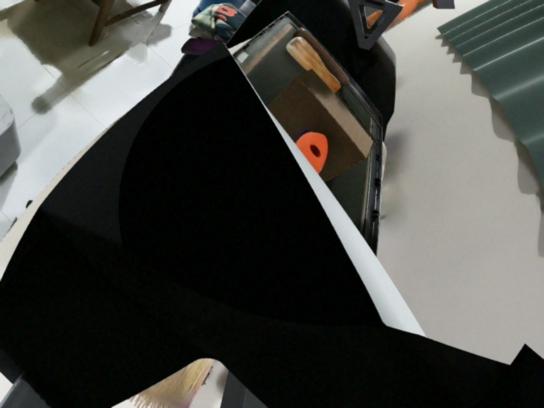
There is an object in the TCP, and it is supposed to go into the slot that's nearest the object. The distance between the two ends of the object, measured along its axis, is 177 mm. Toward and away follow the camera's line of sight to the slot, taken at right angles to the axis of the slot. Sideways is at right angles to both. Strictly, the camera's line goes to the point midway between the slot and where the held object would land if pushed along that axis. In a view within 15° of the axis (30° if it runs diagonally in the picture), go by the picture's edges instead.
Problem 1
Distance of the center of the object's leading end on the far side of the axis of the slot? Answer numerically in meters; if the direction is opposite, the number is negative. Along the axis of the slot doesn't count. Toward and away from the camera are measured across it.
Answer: -0.015
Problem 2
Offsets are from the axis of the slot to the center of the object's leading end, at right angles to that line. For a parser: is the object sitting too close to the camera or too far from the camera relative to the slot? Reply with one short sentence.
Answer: It is too close to the camera.
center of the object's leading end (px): [322, 139]
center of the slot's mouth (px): [311, 145]
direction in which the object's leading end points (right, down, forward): [0.49, -0.58, 0.65]
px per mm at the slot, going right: 1.4
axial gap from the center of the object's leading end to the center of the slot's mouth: 0.008 m
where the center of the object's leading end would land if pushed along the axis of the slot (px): [325, 134]
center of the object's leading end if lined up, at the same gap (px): [307, 150]
